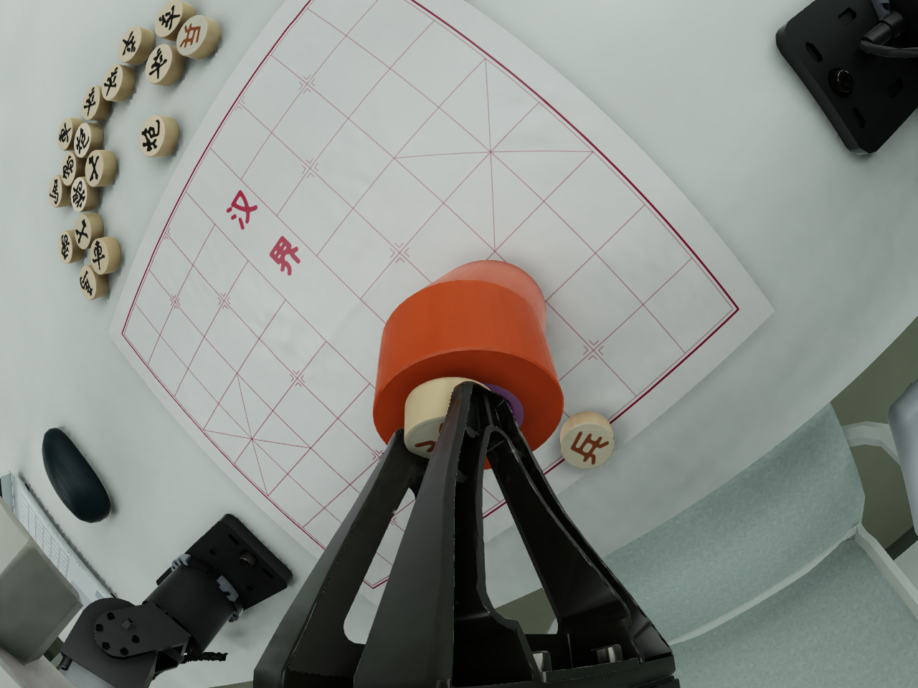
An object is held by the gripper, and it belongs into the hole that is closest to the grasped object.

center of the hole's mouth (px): (469, 420)
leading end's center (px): (450, 403)
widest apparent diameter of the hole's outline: 93 px
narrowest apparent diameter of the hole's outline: 58 px
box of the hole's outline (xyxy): [423, 388, 515, 447]
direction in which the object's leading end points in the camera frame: [-0.05, -0.73, 0.68]
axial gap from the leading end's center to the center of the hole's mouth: 3.2 mm
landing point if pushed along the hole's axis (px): (450, 394)
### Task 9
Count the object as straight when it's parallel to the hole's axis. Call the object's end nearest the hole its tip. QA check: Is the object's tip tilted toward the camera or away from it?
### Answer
The tip is tilted 6° toward the camera.
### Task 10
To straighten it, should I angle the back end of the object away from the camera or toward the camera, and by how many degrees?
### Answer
Toward the camera, 6 degrees
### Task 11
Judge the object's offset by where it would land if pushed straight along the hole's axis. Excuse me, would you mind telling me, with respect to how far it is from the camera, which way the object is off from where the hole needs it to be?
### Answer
Too near the camera
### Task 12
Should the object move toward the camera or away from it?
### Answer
away
